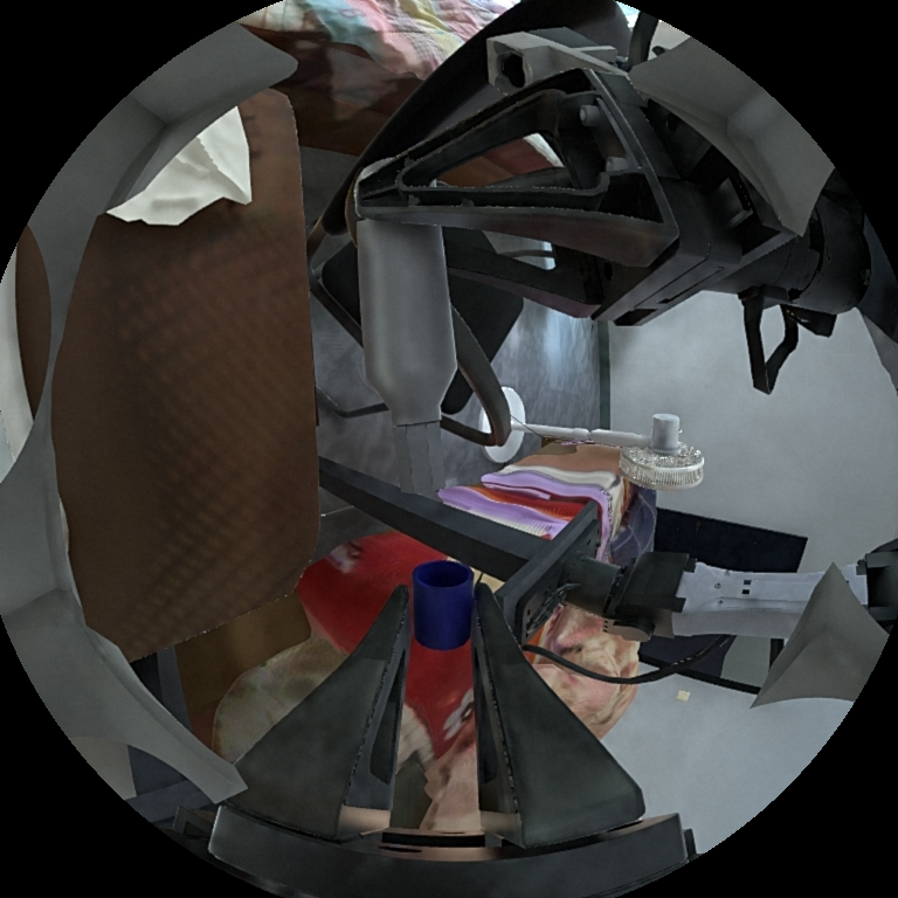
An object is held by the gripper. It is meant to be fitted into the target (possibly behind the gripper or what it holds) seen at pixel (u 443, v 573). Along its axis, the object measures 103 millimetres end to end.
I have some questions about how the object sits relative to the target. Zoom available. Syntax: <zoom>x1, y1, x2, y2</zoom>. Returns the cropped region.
<zoom>230, 320, 640, 730</zoom>
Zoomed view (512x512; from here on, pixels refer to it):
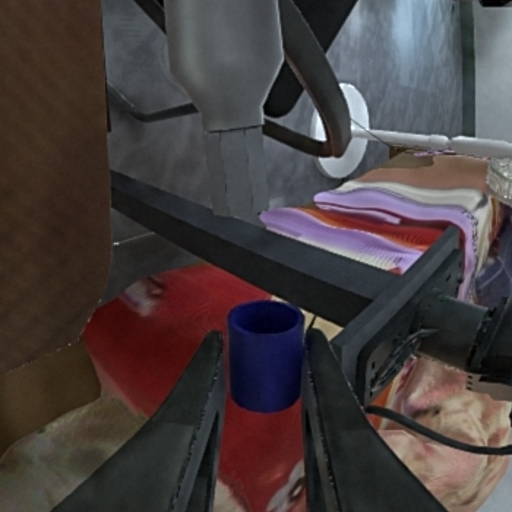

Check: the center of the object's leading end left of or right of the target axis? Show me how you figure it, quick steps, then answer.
Leading end at (241, 208), target at (266, 317)
Gap along the axis ≈ 23.5 mm
Pushed straight in, it lands at (241, 300)
Its miss has a component of 24.7 px left
Scale that way ≈ 4.23 px/mm
Offset = 24.7 / 4.23 = 5.8 mm
Answer: Left

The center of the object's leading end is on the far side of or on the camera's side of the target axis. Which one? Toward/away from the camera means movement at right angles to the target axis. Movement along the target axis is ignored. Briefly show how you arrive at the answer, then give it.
Leading end at (241, 208), target at (266, 317)
Gap along the axis ≈ 23.5 mm
Pushed straight in, it lands at (241, 300)
Its miss has a component of 16.1 px away from the camera
Scale that way ≈ 1.91 px/mm
Offset = 16.1 / 1.91 = 8.4 mm
Answer: Far side

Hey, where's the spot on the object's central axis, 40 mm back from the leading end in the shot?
(222, 34)

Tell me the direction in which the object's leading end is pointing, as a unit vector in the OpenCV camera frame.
[0.10, 0.99, 0.12]
